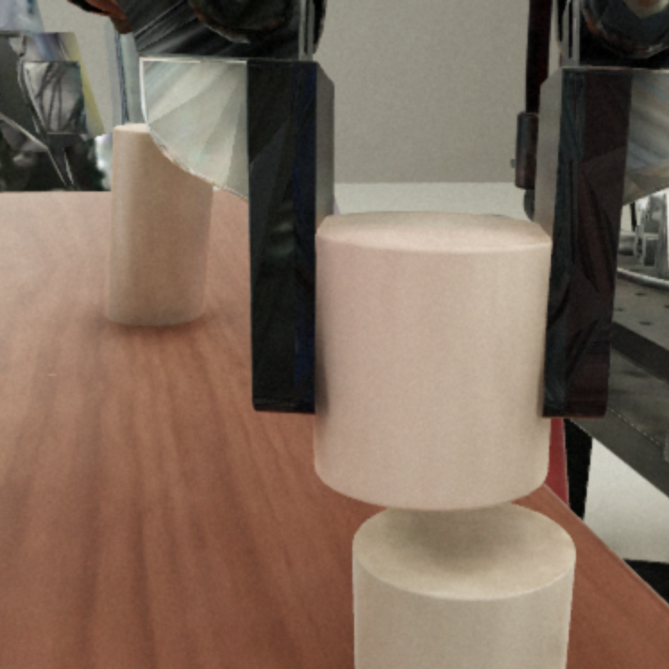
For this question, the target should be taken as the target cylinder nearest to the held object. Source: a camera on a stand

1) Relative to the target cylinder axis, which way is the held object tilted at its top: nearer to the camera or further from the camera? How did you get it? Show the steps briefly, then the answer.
Lower end at (431, 467)
20 mm back along its center line: (436, 308)
If it were straight, that would be at (435, 309)
The difference has a component of 1.3 px further from the camera
At about 2.1 px/mm, that's 1.3 / 2.1 = 0.6 mm
Its top leans asin(0.6 / 20) = 2° that way, so its lower end points nearer to the camera
=> Further
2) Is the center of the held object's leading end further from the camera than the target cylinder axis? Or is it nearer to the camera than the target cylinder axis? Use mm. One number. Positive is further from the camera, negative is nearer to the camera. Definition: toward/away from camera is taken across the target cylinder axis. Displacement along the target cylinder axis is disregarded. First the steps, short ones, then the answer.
Lower end at (431, 467), target cylinder at (464, 540)
Gap along the axis ≈ 10.0 mm
Pushed straight on, it lands at (429, 538)
Its miss has a component of 0.5 px further from the camera
Scale that way ≈ 3.48 px/mm
Offset = 0.5 / 3.48 = 0.1 mm
=> 0.1
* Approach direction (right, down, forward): [-0.03, 0.90, 0.43]
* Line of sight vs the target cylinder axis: 63°
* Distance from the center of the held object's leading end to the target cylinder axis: 4.5 mm
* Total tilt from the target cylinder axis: 2°
